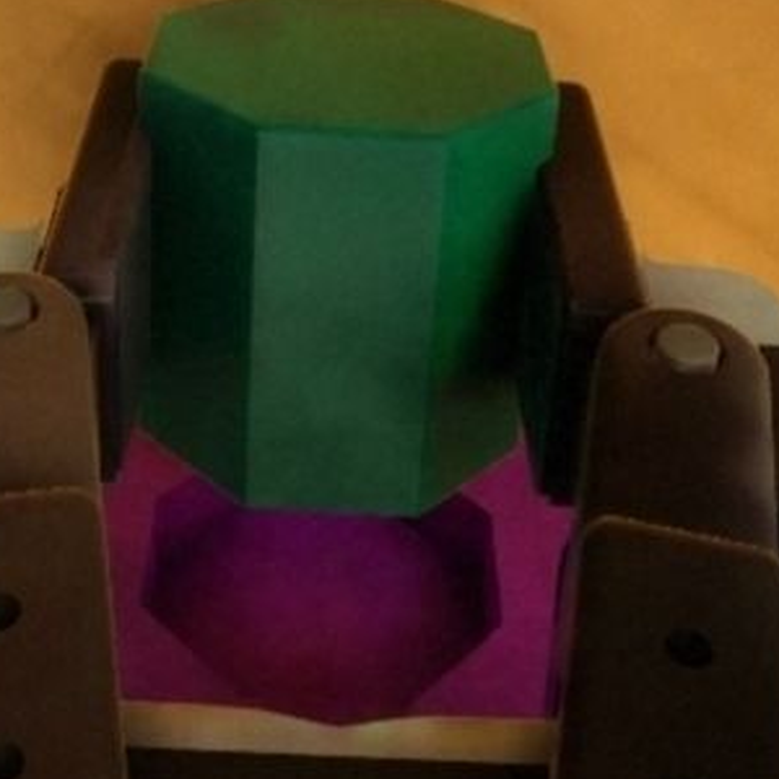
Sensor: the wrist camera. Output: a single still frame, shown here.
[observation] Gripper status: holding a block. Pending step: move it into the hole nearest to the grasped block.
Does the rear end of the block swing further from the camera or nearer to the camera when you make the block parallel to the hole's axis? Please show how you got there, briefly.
If it were straight, the block would be seen about 51° from end-on
It's seen about 56° from end-on
Its rear end leans 56 - 51 = 5° further from the camera, so its leading end points nearer to the camera
So: nearer
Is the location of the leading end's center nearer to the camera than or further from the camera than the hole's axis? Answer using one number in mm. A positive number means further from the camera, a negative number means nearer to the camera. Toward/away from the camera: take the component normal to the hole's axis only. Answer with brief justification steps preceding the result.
Leading end at (331, 396), hole at (325, 557)
Gap along the axis ≈ 21.3 mm
Pushed straight in, it lands at (320, 553)
Its miss has a component of 3.1 px further from the camera
Scale that way ≈ 6.82 px/mm
Offset = 3.1 / 6.82 = 0.5 mm
So: +0.5
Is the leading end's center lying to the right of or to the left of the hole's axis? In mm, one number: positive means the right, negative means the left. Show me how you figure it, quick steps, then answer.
Leading end at (331, 396), hole at (325, 557)
Gap along the axis ≈ 21.3 mm
Pushed straight in, it lands at (320, 553)
Its miss has a component of 4.4 px to the left
Scale that way ≈ 9.25 px/mm
Offset = 4.4 / 9.25 = 0.5 mm
So: -0.5
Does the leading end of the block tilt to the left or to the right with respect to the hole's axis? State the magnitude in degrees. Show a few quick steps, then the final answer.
Leading end at (331, 396)
30 mm back along its center line: (347, 127)
If it were straight, that would be at (349, 139)
The difference has a component of 2.9 px to the left
At about 10.68 px/mm, that's 2.9 / 10.68 = 0.3 mm
Its rear end leans asin(0.3 / 30) = 1° that way, so its leading end points to the right
So: 1 degree right
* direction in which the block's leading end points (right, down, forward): [-0.04, 0.93, 0.36]
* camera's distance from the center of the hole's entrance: 16.7 cm
